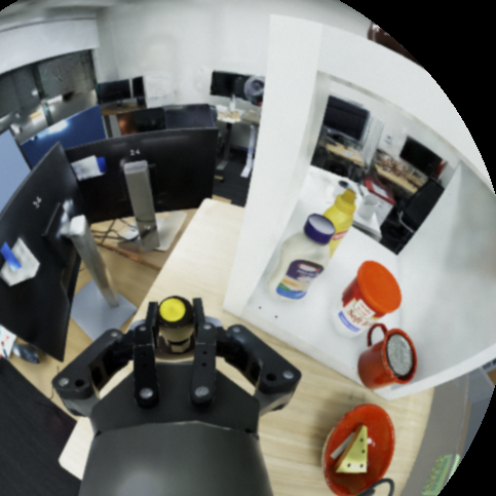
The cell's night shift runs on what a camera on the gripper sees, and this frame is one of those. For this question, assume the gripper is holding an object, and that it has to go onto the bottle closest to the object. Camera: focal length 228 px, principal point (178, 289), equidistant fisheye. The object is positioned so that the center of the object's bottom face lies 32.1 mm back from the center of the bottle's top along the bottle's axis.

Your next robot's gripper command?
Shift the object 3.2 mm away from the viewer. Then guide it straight on.

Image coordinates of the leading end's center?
(176, 324)

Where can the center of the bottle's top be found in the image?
(177, 334)

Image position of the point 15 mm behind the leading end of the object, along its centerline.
(175, 317)

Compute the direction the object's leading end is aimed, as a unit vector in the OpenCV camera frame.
[0.03, 0.52, 0.85]

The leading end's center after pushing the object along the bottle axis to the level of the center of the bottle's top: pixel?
(177, 337)

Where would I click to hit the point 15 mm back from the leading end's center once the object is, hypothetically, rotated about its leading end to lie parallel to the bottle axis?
(175, 317)
